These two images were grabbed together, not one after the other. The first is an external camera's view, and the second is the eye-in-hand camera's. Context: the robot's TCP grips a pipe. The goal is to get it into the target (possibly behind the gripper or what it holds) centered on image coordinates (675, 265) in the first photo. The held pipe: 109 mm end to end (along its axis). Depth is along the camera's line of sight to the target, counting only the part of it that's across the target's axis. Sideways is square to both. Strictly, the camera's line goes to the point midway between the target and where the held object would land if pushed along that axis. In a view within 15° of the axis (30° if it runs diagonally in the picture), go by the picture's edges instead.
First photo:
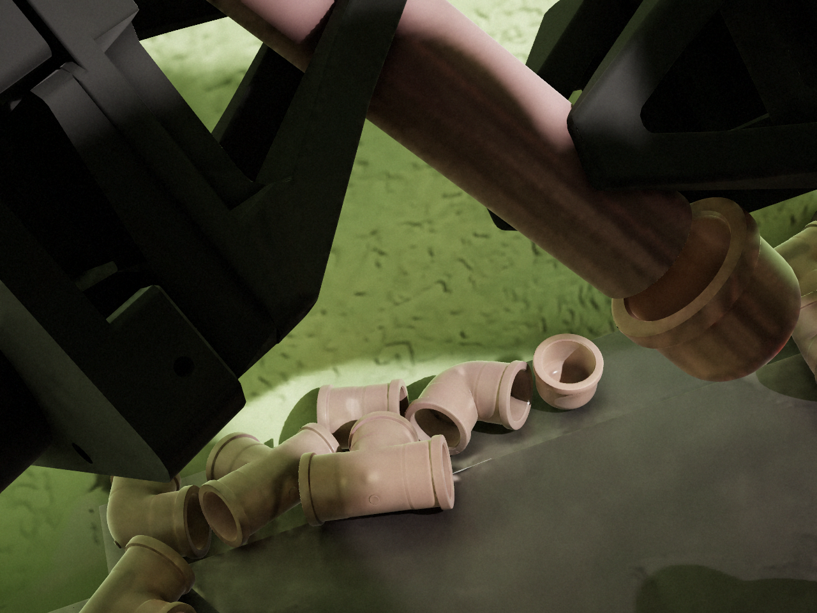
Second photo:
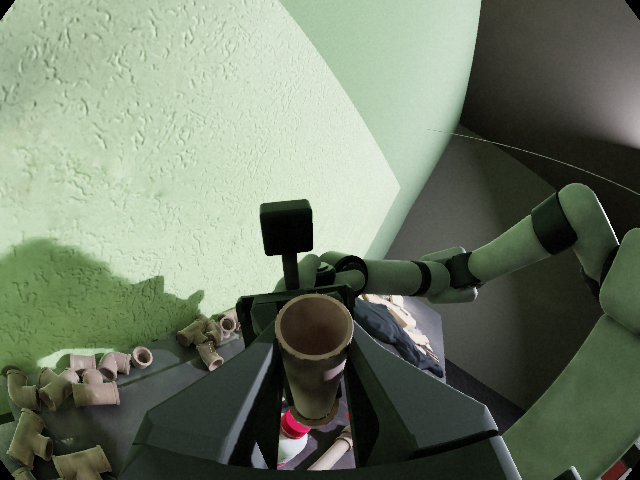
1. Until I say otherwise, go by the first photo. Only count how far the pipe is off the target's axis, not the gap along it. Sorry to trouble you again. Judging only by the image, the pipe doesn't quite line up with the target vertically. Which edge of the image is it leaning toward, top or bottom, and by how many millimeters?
Bottom, 1 mm
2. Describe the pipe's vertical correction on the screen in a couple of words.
Move it up
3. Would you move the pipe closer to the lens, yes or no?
No
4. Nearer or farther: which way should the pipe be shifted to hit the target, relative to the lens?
Farther
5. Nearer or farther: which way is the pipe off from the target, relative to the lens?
Nearer
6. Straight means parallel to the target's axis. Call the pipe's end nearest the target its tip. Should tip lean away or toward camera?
toward
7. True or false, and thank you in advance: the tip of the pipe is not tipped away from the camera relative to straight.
False
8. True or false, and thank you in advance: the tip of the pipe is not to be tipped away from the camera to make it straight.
True
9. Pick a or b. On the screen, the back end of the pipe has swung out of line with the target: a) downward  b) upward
a
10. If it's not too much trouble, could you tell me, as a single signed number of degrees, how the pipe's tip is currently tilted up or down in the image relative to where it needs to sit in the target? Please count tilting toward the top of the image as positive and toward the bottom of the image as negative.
+2.6°
